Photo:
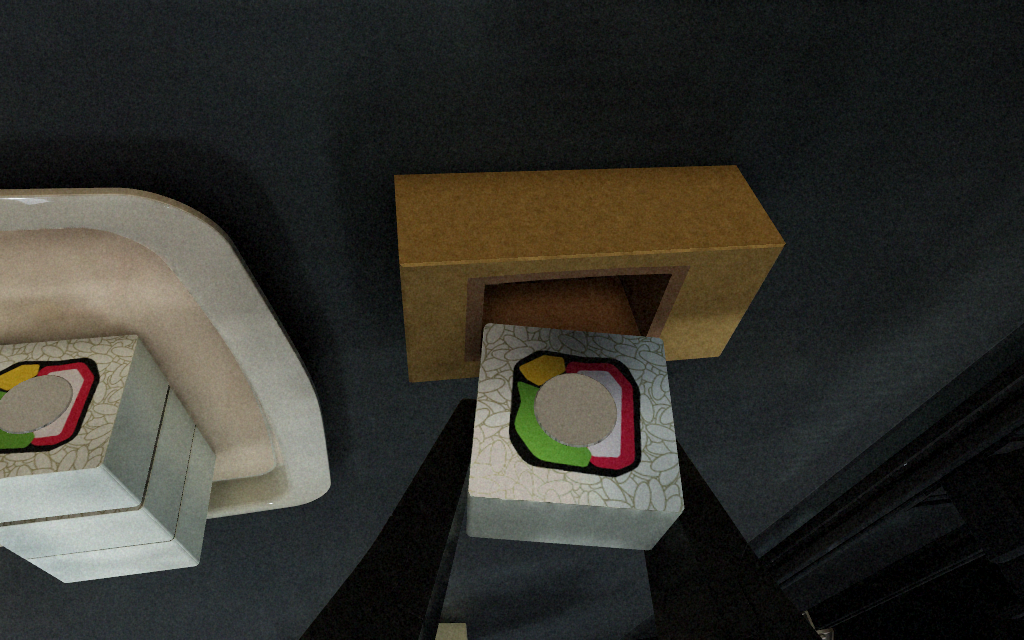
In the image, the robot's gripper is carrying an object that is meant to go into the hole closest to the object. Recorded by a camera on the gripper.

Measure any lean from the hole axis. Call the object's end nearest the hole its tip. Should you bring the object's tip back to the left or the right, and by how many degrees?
The left, 12°

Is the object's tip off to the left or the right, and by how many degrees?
The right, 12°

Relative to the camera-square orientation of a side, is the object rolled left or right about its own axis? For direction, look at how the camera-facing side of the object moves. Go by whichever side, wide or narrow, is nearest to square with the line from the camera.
Right

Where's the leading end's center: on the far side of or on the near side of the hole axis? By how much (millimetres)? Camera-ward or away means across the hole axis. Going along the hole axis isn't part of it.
Far side, 3.4 mm

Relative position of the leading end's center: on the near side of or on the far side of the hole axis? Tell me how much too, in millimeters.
Far side, 3.4 mm
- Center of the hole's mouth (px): (571, 316)
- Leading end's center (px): (566, 358)
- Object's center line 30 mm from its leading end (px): (567, 487)
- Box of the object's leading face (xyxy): [480, 322, 663, 390]
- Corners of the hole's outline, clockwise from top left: (484, 283), (672, 272), (643, 343), (479, 356)
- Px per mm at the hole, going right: 4.4
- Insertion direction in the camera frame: [-0.16, -0.77, 0.62]
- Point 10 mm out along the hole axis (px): (581, 351)

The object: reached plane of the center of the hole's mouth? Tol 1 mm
No
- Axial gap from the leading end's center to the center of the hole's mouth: 8.5 mm
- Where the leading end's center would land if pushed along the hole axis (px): (558, 328)
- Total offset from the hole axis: 4.9 mm
